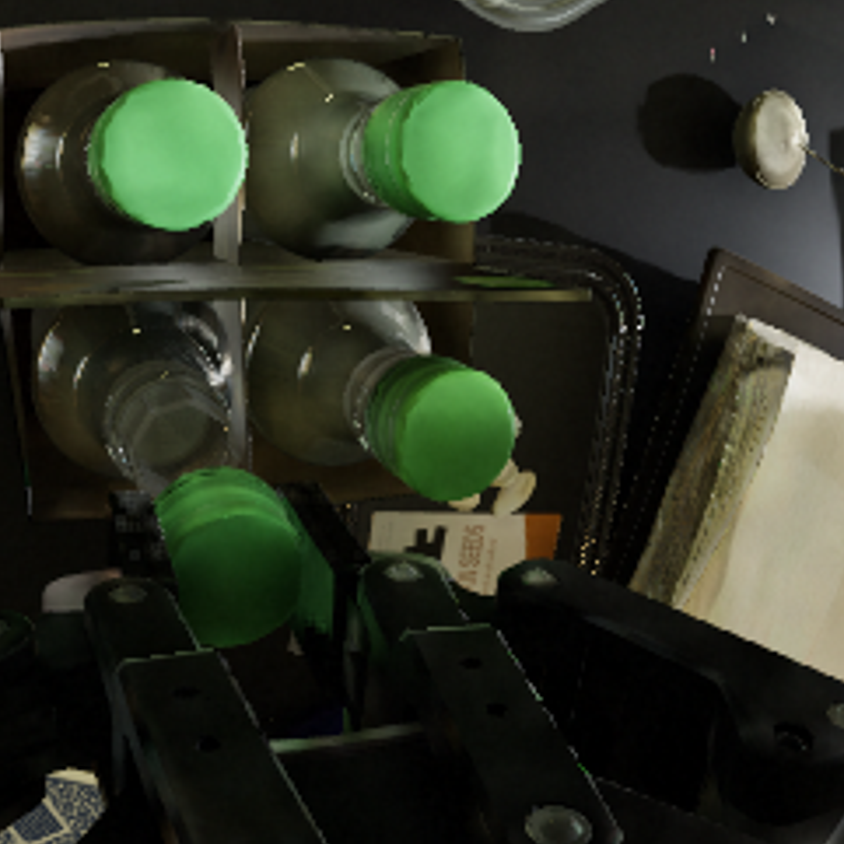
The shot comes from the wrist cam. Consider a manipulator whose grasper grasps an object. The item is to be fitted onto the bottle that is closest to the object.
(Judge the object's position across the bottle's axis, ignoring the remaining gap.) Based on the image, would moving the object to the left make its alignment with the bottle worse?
No

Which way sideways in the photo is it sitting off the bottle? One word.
right

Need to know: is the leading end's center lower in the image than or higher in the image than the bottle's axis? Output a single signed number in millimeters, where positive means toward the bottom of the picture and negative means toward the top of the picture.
12

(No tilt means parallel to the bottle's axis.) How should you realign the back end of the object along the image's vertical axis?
Tilt it up

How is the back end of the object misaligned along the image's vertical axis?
Tilted down

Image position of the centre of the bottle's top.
(185, 454)

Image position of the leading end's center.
(213, 531)

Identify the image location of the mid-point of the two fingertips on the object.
(208, 535)

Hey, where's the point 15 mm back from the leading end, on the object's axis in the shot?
(230, 576)

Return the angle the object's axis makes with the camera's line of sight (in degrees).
31 degrees

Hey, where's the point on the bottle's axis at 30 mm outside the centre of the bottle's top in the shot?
(220, 508)

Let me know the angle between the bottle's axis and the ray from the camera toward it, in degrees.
18 degrees

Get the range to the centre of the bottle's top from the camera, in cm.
17.0 cm

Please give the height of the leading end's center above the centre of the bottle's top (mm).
6 mm

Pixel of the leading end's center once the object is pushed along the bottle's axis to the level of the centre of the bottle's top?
(207, 520)
